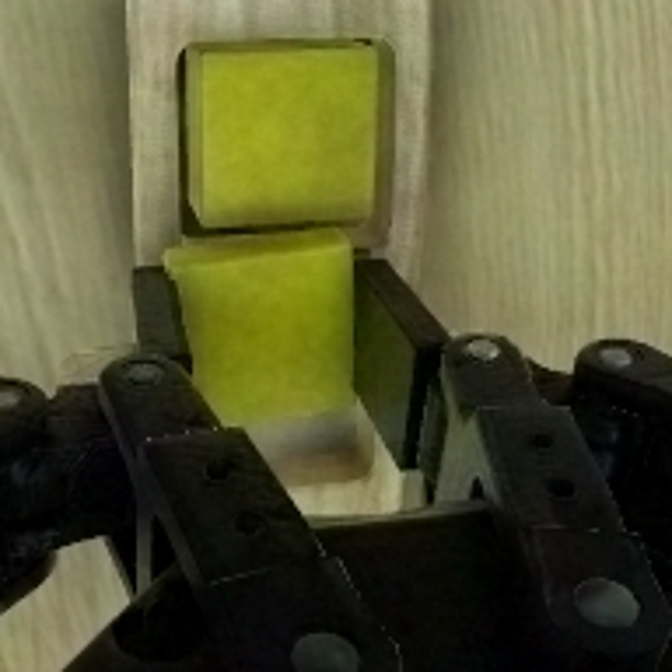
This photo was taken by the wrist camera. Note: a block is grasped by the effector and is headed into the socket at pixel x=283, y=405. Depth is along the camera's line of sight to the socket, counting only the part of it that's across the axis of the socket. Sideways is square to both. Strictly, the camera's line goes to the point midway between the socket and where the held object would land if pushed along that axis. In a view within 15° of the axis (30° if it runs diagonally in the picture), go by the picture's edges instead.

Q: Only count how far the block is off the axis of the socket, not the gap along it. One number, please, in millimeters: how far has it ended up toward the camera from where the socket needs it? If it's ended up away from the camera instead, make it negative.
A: +21.5 mm
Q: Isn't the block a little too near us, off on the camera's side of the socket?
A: Yes
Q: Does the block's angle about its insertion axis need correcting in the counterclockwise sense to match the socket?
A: No.
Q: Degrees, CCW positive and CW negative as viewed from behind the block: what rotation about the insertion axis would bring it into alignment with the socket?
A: -5°
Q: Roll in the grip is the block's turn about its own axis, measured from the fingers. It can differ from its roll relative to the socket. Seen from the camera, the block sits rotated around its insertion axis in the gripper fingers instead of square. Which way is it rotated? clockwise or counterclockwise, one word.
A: counterclockwise
